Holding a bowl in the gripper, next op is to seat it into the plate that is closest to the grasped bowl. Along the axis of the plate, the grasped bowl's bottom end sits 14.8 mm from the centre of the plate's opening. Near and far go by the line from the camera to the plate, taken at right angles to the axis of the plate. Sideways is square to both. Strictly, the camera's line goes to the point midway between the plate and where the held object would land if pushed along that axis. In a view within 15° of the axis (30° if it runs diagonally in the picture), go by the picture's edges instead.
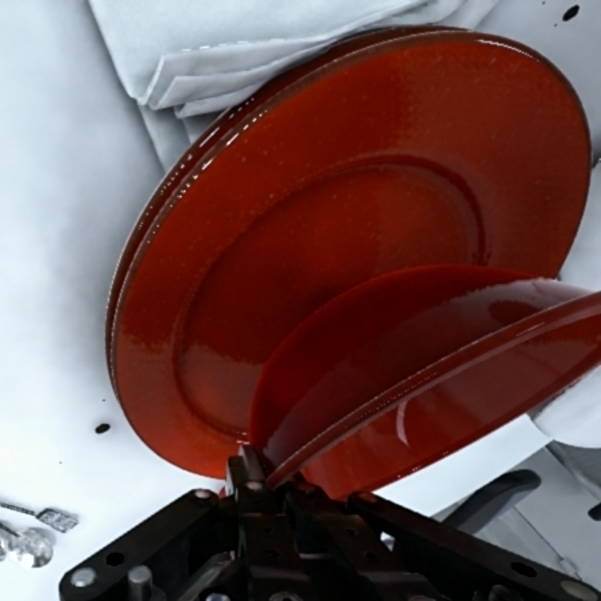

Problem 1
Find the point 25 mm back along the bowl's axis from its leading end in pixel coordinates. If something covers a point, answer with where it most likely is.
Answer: (368, 385)

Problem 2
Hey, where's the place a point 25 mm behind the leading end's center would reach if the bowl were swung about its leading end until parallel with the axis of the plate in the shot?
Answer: (365, 380)

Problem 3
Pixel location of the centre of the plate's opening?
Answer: (335, 354)

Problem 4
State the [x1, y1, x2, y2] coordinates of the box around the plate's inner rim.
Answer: [129, 66, 577, 476]

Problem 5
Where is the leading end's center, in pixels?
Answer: (340, 350)

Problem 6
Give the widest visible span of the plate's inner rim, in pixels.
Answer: 522

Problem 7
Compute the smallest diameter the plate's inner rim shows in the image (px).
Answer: 317

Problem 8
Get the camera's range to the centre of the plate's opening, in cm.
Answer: 24.0 cm

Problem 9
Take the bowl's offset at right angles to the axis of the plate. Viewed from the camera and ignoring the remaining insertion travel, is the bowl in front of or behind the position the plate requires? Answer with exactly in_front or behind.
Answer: in_front

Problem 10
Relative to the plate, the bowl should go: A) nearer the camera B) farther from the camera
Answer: B

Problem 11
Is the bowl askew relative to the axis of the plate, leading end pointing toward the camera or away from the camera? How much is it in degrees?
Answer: 14° toward

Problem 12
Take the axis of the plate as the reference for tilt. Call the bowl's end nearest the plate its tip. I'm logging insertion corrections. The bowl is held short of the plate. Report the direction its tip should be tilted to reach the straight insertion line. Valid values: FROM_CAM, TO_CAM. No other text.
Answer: FROM_CAM
